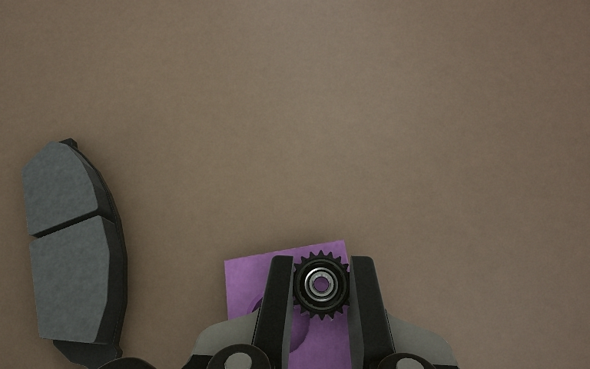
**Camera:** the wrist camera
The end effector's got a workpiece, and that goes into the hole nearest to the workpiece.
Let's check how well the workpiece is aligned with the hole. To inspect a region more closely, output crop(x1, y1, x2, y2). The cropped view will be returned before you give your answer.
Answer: crop(230, 79, 520, 369)
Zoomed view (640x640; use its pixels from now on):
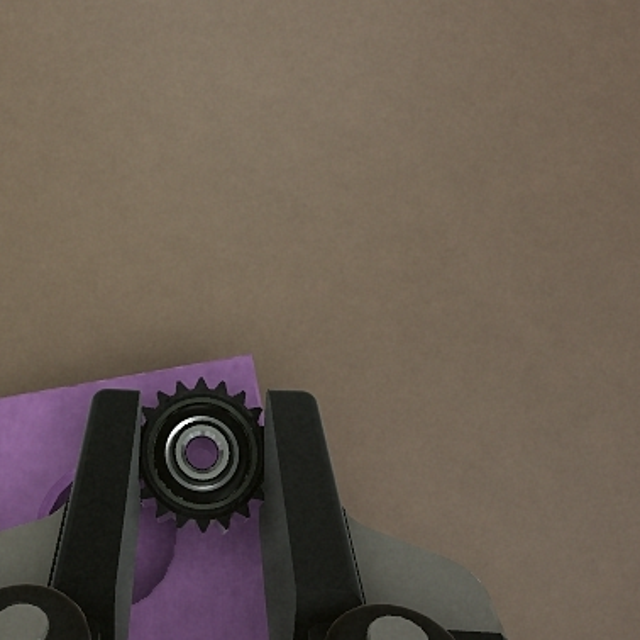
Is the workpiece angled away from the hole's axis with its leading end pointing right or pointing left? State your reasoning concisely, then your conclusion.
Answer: Leading end at (200, 464)
10 mm back along its center line: (201, 453)
If it were straight, that would be at (195, 452)
The difference has a component of 6.3 px right
At about 7.53 px/mm, that's 6.3 / 7.53 = 0.8 mm
Its back end leans asin(0.8 / 10) = 5° that way, so its leading end points left
Final answer: Left
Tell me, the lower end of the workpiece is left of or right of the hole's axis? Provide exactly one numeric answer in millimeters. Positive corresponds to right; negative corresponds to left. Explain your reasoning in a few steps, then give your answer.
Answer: Leading end at (200, 464), hole at (104, 532)
Gap along the axis ≈ 10.2 mm
Pushed straight in, it lands at (204, 474)
Its miss has a component of 100.1 px right
Scale that way ≈ 6.49 px/mm
Offset = 100.1 / 6.49 = 15.4 mm
Final answer: 15.4
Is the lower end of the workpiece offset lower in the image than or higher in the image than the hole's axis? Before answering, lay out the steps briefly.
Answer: Leading end at (200, 464), hole at (104, 532)
Gap along the axis ≈ 10.2 mm
Pushed straight in, it lands at (204, 474)
Its miss has a component of 57.1 px up in the image
Scale that way ≈ 6.82 px/mm
Offset = 57.1 / 6.82 = 8.4 mm
Final answer: Higher
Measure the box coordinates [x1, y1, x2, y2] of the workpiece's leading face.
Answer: [130, 394, 270, 538]
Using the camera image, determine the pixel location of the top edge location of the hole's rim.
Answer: (105, 459)
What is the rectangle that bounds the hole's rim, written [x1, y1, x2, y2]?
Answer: [34, 459, 176, 612]
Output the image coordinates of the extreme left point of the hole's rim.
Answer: (34, 533)
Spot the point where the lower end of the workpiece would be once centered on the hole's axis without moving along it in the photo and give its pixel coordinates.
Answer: (92, 526)
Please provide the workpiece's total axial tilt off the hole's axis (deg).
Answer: 5
